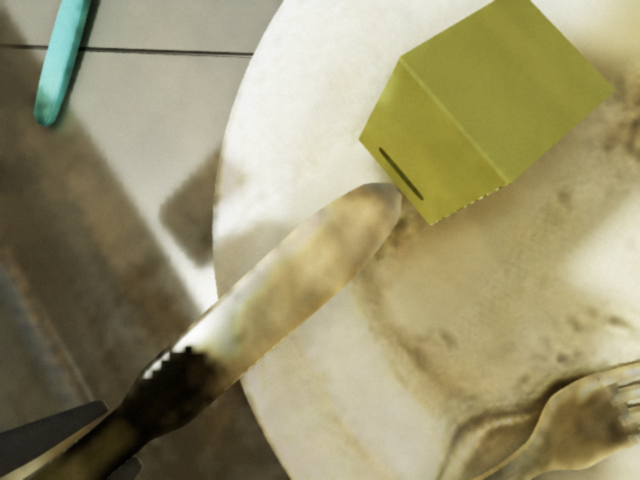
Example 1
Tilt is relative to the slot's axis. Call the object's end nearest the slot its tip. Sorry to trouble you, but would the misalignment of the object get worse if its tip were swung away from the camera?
No

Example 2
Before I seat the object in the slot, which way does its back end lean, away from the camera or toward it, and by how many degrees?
Away from the camera, by 21 degrees.

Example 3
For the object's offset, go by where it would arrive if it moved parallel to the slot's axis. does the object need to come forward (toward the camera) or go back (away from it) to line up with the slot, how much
back, 11 mm

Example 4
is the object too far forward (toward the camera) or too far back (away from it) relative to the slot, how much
too far forward, 11 mm

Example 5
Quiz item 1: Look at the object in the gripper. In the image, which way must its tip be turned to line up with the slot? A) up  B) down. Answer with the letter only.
B

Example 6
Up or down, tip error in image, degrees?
Up 4°

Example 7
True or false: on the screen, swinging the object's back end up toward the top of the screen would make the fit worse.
False
